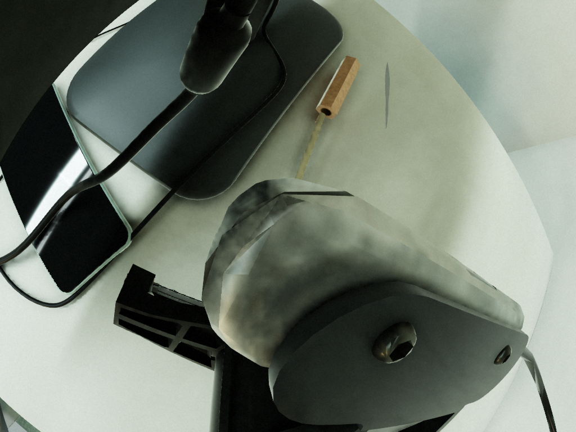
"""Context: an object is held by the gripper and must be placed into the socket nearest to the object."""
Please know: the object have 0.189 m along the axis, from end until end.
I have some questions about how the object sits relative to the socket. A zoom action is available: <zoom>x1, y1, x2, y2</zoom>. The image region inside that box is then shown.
<zoom>250, 60, 350, 160</zoom>
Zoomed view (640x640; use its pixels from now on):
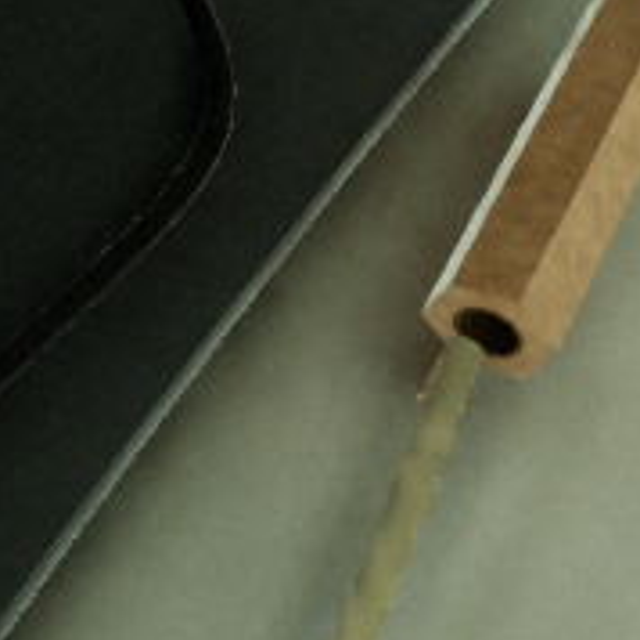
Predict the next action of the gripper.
Tilt the object's rear end 5° left and 5° toward the camera, pivoting on its leading end. Move the object 1.5 mm right. Then slide it straight in.
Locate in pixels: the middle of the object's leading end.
(466, 346)
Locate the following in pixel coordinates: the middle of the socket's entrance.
(487, 332)
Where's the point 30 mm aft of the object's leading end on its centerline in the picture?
(382, 567)
